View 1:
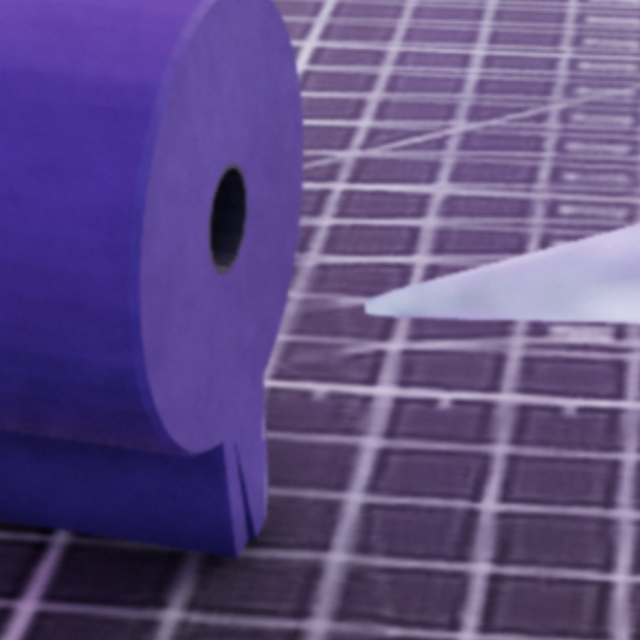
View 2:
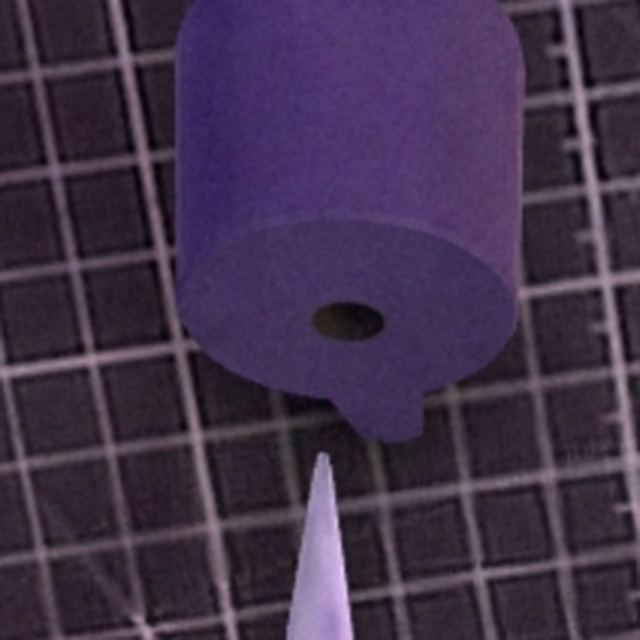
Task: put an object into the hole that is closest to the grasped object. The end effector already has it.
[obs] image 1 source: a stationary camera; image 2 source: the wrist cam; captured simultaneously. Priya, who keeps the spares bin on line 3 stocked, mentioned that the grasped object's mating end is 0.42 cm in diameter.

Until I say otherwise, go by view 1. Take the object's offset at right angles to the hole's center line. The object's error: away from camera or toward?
Toward the camera.
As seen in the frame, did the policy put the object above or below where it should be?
Below
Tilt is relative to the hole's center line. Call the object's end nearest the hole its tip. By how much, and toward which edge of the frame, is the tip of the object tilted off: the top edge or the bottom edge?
13° toward the bottom edge
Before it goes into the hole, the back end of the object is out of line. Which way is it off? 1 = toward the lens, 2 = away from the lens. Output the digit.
1
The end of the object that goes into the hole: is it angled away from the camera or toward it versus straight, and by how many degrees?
Away from the camera, 6°
